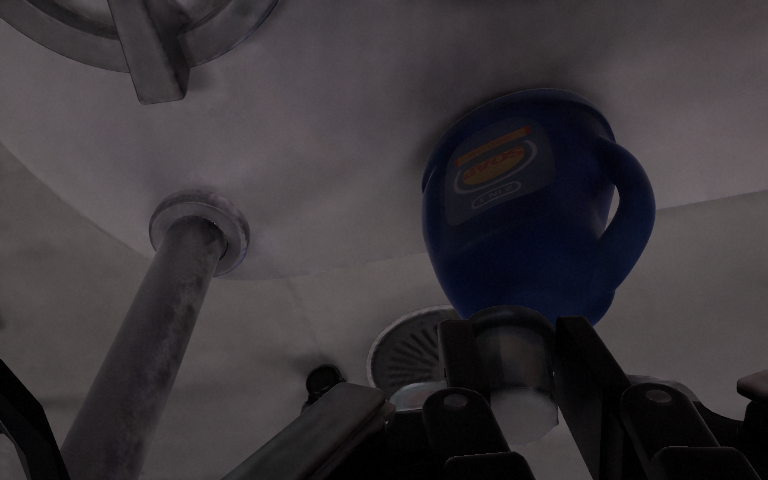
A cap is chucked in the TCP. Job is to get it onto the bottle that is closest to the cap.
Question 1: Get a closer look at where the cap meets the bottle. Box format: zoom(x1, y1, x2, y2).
zoom(310, 100, 660, 450)
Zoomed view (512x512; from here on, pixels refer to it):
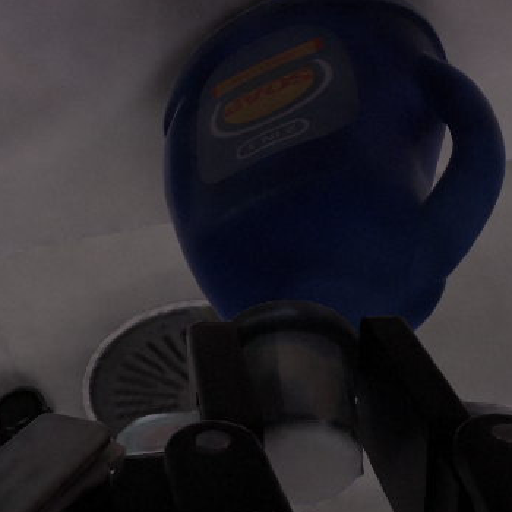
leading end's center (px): (284, 357)
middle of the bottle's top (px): (331, 321)
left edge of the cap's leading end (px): (208, 367)
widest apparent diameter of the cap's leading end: 155 px
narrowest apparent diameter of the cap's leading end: 115 px
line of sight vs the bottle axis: 42.8°
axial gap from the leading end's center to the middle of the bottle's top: 22.8 mm
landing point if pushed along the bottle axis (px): (275, 272)
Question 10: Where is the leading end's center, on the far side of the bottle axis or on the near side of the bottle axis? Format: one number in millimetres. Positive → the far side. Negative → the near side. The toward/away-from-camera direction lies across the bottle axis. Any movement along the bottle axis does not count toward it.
-14.1
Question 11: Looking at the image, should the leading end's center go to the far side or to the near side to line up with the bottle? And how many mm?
far side, 14.1 mm
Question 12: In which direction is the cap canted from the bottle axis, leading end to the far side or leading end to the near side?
far side
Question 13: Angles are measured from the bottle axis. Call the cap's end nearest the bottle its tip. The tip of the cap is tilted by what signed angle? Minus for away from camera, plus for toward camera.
-2.2°
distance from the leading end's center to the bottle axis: 16.8 mm
